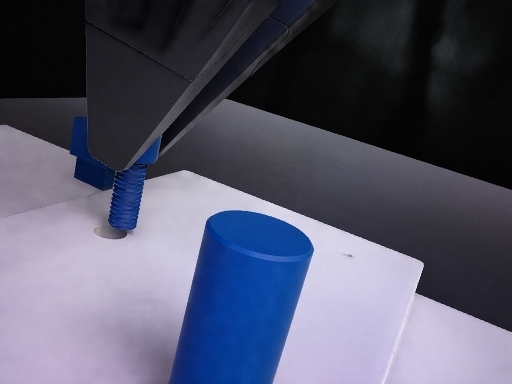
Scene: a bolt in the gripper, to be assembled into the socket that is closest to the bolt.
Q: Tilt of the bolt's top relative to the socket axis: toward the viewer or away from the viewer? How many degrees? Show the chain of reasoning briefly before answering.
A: If it were straight, the bolt would be seen about 66° from end-on
It's seen about 66° from end-on
Its top leans 66 - 66 = 0°
Answer: 0°
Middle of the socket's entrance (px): (110, 231)
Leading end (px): (122, 223)
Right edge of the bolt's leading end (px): (136, 226)
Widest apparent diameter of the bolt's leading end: 29 px
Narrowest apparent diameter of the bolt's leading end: 12 px
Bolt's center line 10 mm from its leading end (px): (127, 191)
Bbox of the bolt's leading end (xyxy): [107, 217, 136, 230]
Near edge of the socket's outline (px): (109, 238)
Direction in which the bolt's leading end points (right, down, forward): [-0.24, 0.92, 0.31]
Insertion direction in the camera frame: [-0.24, 0.92, 0.30]
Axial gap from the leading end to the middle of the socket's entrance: 2.6 mm
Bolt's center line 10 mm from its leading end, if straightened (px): (128, 191)
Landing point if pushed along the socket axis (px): (120, 232)
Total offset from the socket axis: 2.9 mm
